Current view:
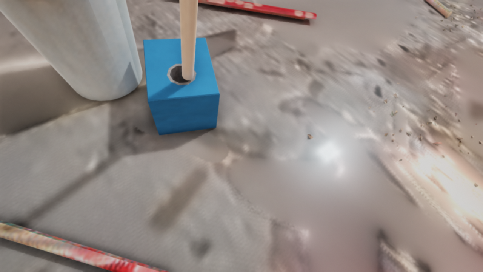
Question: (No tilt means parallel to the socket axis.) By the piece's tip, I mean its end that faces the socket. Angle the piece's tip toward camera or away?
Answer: toward
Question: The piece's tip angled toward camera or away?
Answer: away
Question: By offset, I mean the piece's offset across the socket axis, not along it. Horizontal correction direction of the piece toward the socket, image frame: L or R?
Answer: L
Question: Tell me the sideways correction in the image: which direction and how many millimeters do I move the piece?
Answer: Left, 2 mm
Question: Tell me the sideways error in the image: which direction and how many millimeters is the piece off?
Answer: Right, 2 mm
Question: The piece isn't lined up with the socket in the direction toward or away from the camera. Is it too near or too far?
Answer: Too near
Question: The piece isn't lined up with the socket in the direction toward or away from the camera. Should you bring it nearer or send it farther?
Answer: Farther
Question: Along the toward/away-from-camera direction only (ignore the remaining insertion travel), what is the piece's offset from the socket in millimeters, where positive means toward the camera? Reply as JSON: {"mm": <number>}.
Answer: {"mm": 3}
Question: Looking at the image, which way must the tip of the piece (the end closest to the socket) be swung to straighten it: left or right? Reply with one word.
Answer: right
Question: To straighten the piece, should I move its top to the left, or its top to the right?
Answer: Top to the left
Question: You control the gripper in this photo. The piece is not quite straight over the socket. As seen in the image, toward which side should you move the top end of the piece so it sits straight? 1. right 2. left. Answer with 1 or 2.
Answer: 2
